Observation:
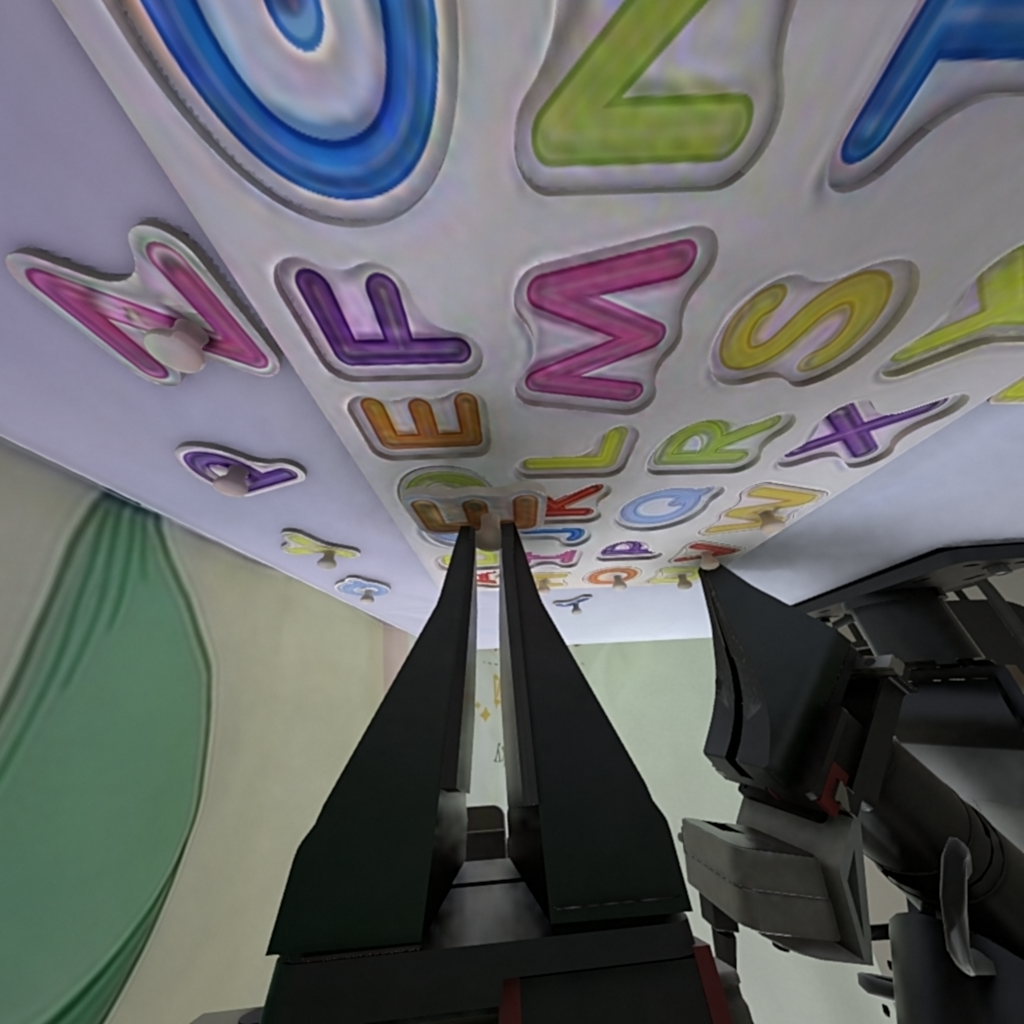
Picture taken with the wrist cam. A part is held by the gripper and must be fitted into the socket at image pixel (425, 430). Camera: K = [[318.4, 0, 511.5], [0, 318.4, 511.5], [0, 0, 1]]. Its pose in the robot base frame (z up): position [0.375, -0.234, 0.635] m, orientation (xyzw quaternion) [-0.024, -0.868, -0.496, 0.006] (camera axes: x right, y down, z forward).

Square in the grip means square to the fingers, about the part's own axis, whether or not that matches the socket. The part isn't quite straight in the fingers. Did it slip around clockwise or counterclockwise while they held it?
It slipped around counterclockwise, 7 degrees.
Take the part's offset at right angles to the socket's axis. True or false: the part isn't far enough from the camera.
False
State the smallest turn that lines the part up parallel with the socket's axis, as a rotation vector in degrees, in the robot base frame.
[4, -1, 0]
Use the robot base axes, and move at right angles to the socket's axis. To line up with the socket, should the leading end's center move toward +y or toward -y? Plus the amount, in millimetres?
9.2 mm -y
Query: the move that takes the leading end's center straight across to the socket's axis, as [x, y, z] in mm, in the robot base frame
[18.3, -9.2, 0.0]
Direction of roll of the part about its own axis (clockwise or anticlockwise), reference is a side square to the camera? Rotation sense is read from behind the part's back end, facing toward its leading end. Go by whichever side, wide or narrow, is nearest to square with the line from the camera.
Anticlockwise
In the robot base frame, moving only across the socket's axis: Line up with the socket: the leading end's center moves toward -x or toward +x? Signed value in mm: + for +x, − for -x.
18.3
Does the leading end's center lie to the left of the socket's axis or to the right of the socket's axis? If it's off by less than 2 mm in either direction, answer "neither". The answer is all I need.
Right
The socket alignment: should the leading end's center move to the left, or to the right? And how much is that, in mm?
20.0 mm left
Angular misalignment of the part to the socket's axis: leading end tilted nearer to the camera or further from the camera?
Nearer
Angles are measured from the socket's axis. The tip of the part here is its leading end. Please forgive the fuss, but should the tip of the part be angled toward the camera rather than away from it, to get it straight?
No
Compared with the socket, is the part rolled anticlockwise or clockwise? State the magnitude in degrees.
0°
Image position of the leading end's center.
(478, 507)
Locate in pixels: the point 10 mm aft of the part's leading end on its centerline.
(477, 534)
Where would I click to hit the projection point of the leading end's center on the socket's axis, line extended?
(415, 494)
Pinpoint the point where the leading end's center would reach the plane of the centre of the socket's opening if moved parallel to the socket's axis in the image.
(479, 445)
